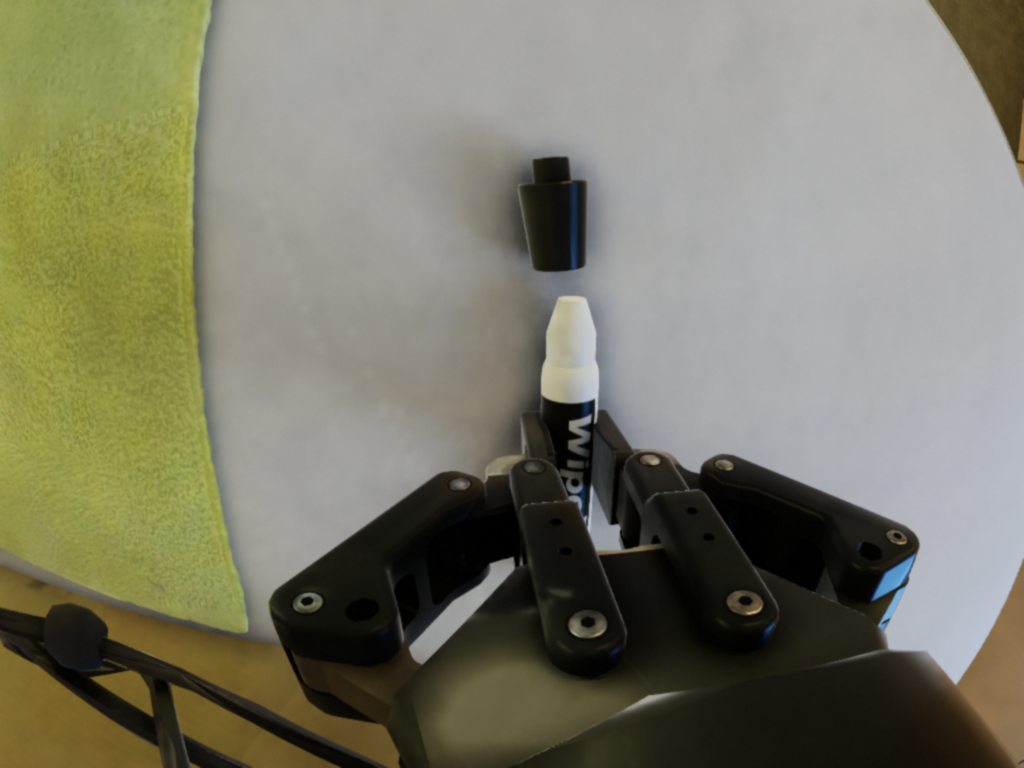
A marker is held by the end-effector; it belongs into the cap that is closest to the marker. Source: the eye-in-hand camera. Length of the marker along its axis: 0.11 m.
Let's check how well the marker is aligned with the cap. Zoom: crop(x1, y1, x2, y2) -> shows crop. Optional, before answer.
crop(400, 220, 620, 440)
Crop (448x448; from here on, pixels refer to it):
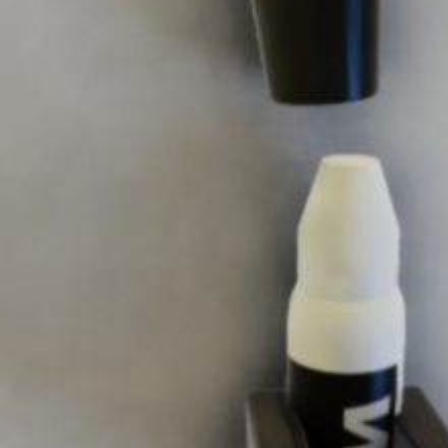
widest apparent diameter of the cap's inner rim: 107 px
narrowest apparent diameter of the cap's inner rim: 19 px
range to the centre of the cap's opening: 14.5 cm

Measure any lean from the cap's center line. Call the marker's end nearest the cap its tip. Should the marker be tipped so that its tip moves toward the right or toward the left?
Its tip should move toward the left.

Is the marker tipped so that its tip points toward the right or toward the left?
Its tip points toward the right.
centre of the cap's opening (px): (324, 92)
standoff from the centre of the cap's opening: 9.8 mm

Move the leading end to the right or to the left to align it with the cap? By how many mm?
left, 3.0 mm

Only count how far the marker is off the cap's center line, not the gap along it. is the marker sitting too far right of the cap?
yes
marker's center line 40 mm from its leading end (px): (342, 420)
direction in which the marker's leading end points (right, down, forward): [-0.01, -0.93, -0.36]
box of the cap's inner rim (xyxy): [271, 82, 377, 102]

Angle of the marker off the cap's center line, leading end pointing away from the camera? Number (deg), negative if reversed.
3
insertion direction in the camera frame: [-0.10, -0.91, -0.39]
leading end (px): (350, 159)
